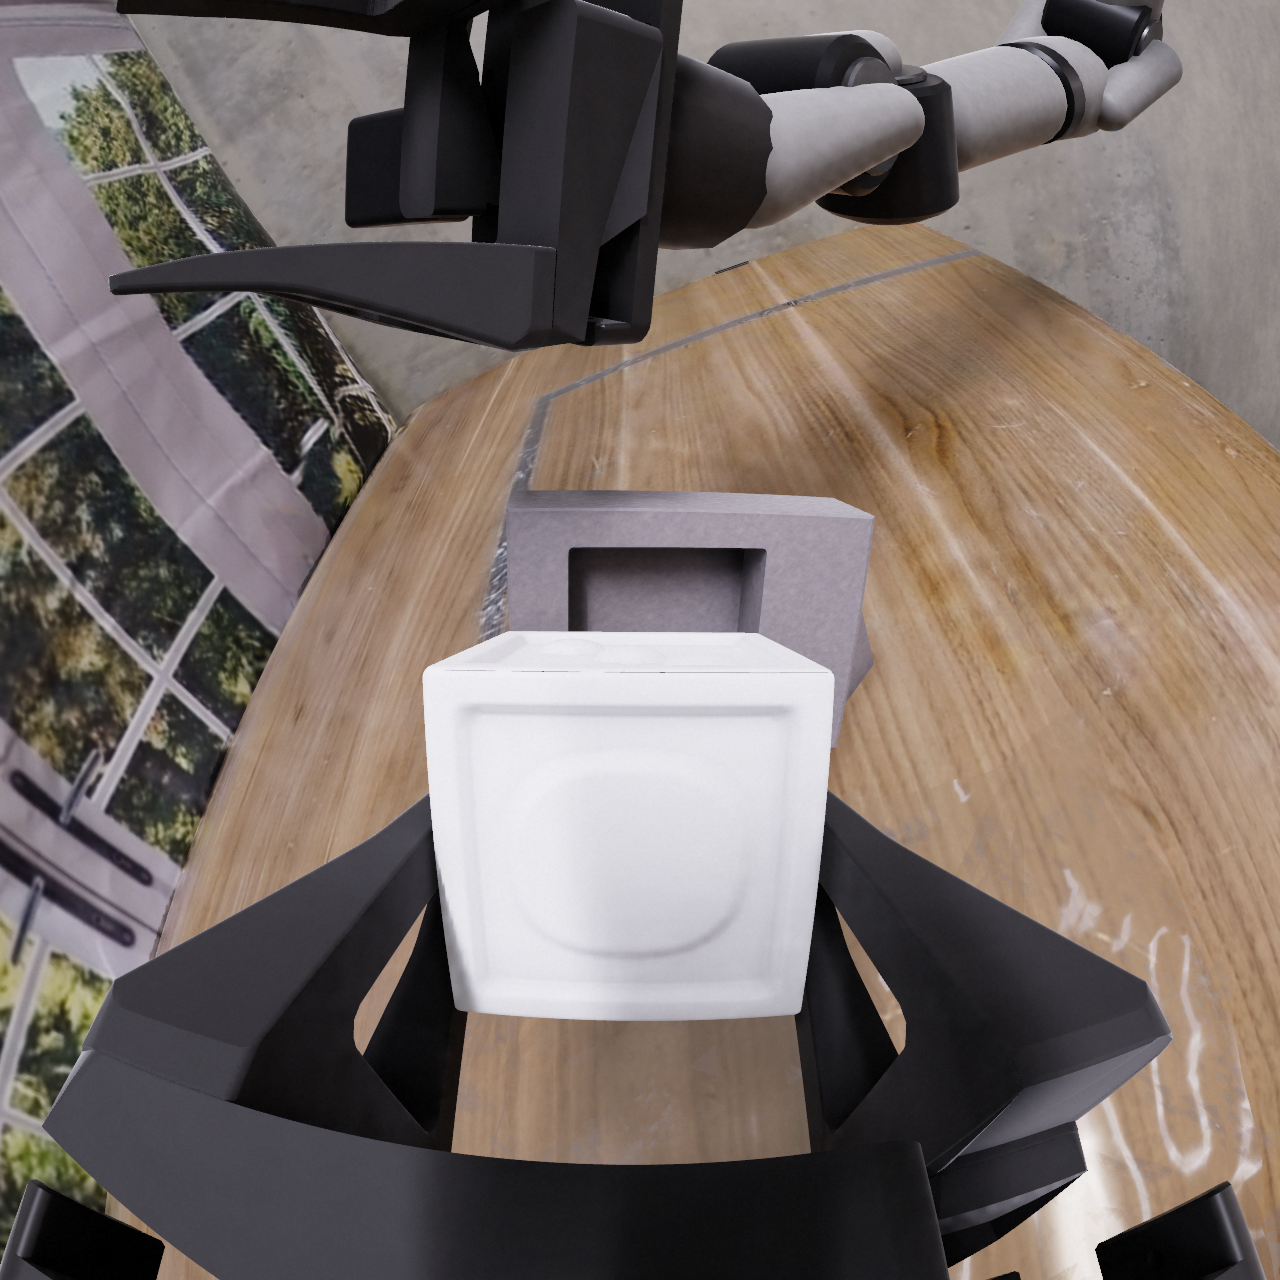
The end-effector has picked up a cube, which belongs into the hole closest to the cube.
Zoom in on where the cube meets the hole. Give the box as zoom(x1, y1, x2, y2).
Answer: zoom(260, 160, 1050, 950)
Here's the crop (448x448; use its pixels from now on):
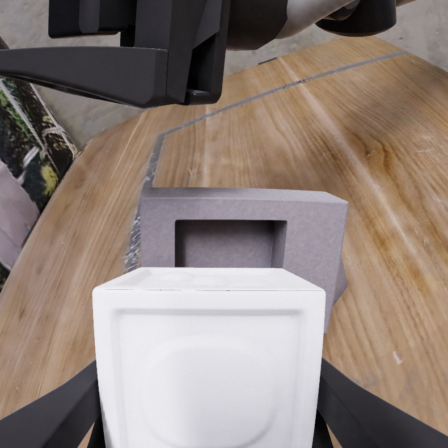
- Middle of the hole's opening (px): (230, 273)
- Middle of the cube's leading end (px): (210, 339)
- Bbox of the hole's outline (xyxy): [174, 219, 287, 323]
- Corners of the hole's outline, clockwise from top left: (174, 219), (287, 220), (276, 319), (175, 323)
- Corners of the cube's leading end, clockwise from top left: (138, 266), (283, 267), (277, 402), (143, 401)
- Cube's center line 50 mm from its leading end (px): (208, 396)
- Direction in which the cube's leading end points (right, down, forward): [0.00, -0.10, 0.99]
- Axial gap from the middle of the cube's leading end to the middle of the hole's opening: 48.2 mm
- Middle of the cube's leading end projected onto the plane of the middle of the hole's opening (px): (197, 285)
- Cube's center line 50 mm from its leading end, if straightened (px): (236, 439)

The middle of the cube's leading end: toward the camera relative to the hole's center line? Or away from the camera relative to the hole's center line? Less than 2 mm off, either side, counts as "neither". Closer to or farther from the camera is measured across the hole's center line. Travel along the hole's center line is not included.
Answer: neither

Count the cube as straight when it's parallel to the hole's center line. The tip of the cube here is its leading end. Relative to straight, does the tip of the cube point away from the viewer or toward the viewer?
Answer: away

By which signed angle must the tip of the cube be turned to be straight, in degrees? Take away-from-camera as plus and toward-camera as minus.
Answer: -18°

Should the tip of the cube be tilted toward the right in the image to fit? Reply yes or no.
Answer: no

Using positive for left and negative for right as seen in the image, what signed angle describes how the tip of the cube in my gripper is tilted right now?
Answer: -2°

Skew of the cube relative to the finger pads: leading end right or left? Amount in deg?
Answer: 0°
